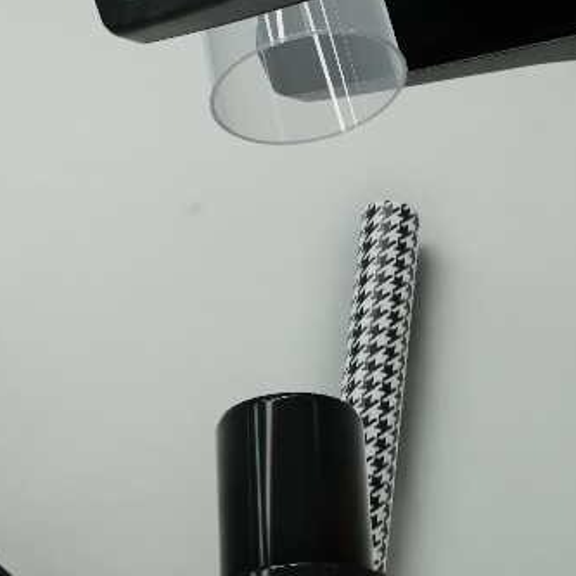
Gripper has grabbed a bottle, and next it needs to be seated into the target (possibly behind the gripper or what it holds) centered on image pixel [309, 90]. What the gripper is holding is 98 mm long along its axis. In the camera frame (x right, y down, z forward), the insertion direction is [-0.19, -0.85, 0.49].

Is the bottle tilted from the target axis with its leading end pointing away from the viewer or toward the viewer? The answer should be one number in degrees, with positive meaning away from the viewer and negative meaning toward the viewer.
2
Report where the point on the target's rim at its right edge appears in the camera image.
[403, 69]
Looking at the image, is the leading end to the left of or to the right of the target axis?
left
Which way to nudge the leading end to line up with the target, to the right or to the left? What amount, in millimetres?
right, 10 mm
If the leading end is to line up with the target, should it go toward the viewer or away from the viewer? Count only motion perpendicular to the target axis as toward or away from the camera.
toward
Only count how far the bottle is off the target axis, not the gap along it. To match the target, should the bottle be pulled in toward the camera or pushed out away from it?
Pulled in
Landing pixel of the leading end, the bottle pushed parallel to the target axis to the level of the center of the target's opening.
[232, 155]
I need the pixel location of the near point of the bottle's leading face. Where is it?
[280, 387]
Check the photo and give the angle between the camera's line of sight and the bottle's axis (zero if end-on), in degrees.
65°
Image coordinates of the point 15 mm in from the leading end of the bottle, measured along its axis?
[295, 549]
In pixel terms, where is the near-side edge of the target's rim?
[299, 38]
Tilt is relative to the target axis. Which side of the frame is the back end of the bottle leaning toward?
Left
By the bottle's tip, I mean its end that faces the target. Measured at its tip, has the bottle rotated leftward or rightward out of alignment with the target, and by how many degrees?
Rightward, 8°
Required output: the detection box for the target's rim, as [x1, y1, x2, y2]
[216, 34, 401, 143]
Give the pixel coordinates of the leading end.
[288, 419]
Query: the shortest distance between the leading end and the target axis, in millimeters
14 mm
